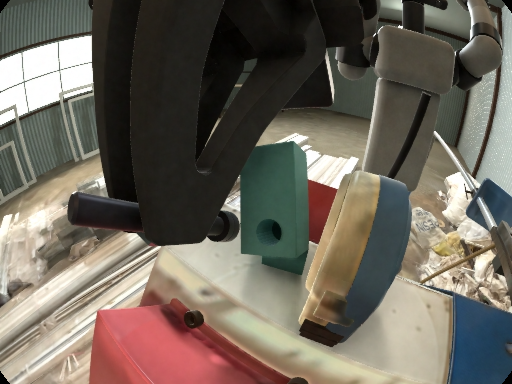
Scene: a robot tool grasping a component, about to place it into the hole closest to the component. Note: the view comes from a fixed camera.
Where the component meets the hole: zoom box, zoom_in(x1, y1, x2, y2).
zoom_in(190, 170, 320, 300)
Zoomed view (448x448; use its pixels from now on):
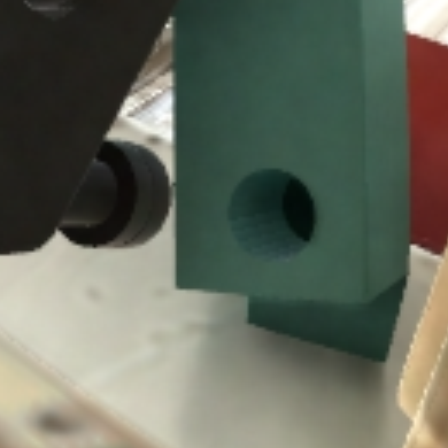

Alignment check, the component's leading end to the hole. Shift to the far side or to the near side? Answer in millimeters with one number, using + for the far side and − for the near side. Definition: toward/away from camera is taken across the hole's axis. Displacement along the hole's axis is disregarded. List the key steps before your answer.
Leading end at (128, 195), hole at (271, 215)
Gap along the axis ≈ 18.6 mm
Pushed straight in, it lands at (219, 186)
Its miss has a component of 46.9 px to the far side
Scale that way ≈ 7.94 px/mm
Offset = 46.9 / 7.94 = 5.9 mm
Answer: -5.9

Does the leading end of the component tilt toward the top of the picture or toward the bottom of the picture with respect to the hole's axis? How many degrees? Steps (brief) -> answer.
Leading end at (128, 195)
10 mm back along its center line: (61, 189)
If it were straight, that would be at (60, 201)
The difference has a component of 11.0 px toward the top of the picture
At about 12.08 px/mm, that's 11.0 / 12.08 = 0.9 mm
Its tail end leans asin(0.9 / 10) = 5° that way, so its leading end points toward the bottom of the picture
Answer: down, 5°
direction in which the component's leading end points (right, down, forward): [0.43, 0.18, 0.88]
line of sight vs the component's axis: 33°
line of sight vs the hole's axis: 24°
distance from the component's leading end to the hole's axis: 7.2 mm
